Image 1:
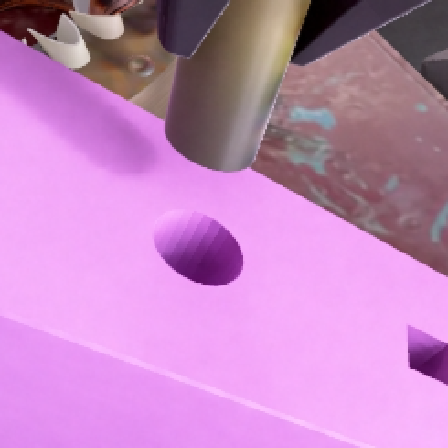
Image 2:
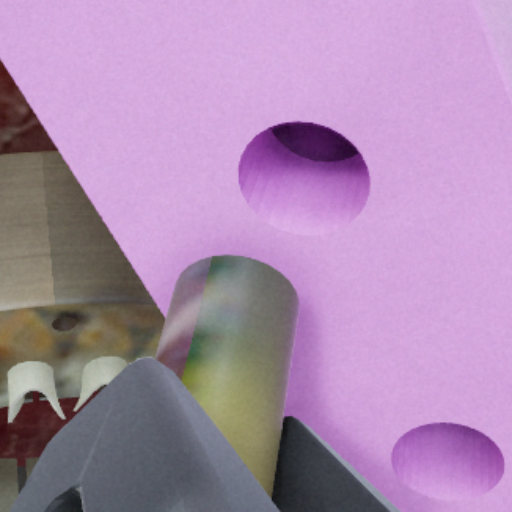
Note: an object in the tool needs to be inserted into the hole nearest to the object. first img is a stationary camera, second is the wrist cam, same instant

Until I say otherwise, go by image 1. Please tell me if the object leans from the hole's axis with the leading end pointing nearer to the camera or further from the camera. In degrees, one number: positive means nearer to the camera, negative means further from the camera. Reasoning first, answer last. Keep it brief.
If it were straight, the object would be seen about 57° from end-on
It's seen about 58° from end-on
Its back end leans 58 - 57 = 1° further from the camera, so its leading end points nearer to the camera
=> 1
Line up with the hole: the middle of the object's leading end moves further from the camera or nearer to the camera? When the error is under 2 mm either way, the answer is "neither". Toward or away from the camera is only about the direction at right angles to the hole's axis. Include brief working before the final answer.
Image 1: leading end at (210, 141), hole at (200, 246)
Image 2: leading end at (237, 298), hole at (303, 180)
Let g be the gap along the axis, d the offset away from image 1's camera, and s the offset to the right in image 1
s ≈ -5.6 mm
In image 1 it looks 13.5 mm out along the axis: 0.74 g + 0.68 d + 0.03 s = 13.5
In image 2 it looks -3.3 mm across the axis (right is positive): -0.86 d - 0.52 s = -3.3
Solving: g = 11.8 mm, d = 7.2 mm
=> Nearer
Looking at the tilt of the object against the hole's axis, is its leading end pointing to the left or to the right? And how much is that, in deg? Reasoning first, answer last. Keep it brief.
Leading end at (210, 141)
10 mm back along its center line: (229, 75)
If it were straight, that would be at (240, 82)
The difference has a component of 13.3 px to the left
At about 8.32 px/mm, that's 13.3 / 8.32 = 1.6 mm
Its back end leans asin(1.6 / 10) = 9° that way, so its leading end points to the right
=> Right, 9 degrees
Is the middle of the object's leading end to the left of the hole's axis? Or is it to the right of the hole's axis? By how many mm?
Left, 5.6 mm
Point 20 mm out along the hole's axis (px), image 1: (258, 145)
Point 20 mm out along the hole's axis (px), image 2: (271, 294)
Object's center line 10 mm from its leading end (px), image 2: (220, 374)
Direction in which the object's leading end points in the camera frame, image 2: [0.14, -0.69, 0.71]
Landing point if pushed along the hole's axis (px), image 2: (258, 233)
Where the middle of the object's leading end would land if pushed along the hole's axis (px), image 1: (181, 200)
